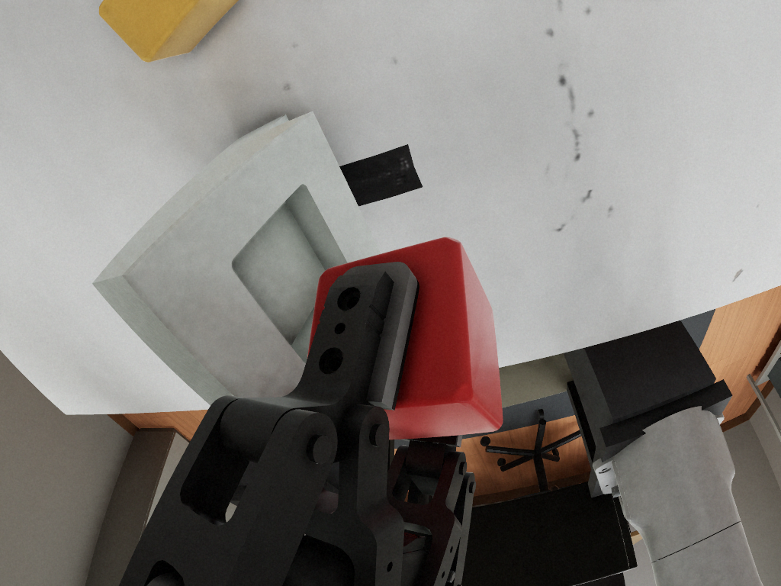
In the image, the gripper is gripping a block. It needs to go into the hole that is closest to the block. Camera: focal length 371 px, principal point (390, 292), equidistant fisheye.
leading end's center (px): (348, 361)
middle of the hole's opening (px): (303, 271)
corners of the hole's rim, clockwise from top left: (304, 181), (355, 277), (307, 366), (228, 264)
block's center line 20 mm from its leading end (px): (401, 354)
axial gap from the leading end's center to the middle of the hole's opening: 23.1 mm
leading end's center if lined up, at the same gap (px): (352, 266)
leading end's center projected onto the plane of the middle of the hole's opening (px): (298, 358)
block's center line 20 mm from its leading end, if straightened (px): (400, 364)

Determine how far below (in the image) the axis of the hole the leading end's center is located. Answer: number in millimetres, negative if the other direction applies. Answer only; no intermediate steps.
33.4

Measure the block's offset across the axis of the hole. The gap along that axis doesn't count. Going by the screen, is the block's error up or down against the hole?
The error is down on the screen.

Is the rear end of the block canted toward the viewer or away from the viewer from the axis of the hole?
away

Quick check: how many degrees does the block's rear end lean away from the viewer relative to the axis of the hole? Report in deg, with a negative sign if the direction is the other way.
4.4

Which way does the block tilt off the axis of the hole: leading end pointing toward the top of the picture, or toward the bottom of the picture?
down

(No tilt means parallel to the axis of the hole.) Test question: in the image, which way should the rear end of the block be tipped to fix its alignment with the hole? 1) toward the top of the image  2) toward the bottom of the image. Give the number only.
2

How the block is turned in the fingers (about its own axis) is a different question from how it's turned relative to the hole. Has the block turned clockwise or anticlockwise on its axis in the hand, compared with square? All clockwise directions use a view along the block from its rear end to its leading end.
anticlockwise

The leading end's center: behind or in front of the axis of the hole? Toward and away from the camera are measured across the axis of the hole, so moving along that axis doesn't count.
in front

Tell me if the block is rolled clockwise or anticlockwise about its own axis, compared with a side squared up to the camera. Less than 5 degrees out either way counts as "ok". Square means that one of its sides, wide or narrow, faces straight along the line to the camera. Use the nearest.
clockwise

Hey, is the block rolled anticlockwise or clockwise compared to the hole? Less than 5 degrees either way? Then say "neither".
anticlockwise

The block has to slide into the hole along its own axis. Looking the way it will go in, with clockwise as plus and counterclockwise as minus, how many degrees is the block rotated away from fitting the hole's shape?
-17.2°
